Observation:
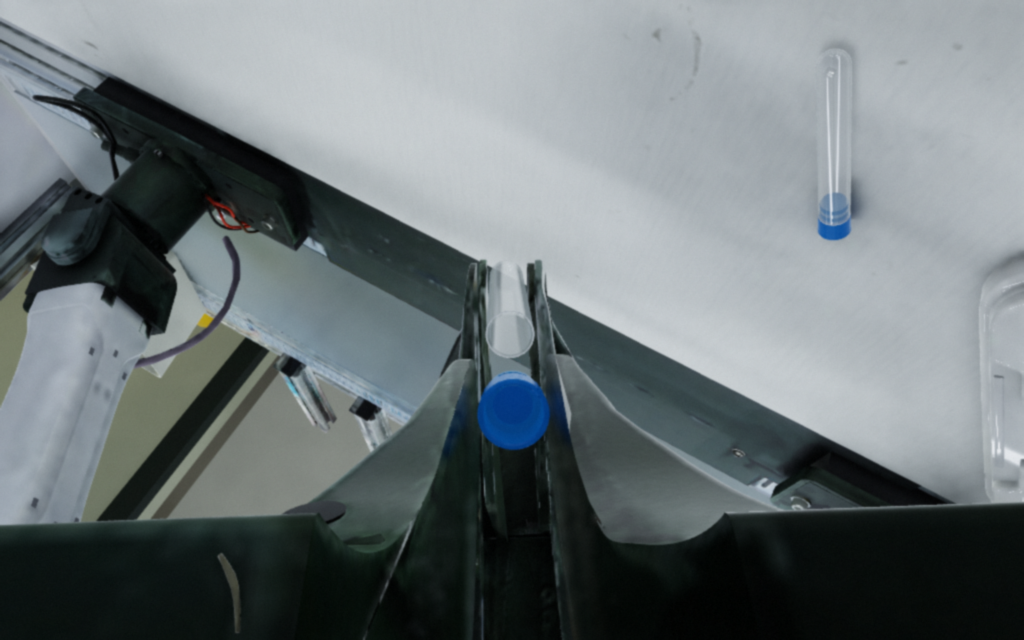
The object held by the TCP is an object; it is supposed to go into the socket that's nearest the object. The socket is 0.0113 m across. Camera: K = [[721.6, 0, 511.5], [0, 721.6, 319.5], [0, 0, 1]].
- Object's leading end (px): (512, 396)
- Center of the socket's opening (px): (510, 334)
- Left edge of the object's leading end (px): (485, 398)
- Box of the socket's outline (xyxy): [487, 312, 532, 356]
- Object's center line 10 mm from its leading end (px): (513, 406)
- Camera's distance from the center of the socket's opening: 17.9 cm
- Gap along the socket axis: 35.2 mm
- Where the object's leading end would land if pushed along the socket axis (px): (509, 345)
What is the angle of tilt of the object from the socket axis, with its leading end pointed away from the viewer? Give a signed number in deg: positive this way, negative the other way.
9.8
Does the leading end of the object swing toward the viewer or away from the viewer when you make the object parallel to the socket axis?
Toward
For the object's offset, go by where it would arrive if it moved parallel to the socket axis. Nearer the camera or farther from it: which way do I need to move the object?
Nearer the camera.
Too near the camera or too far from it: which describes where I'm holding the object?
Too far from it.
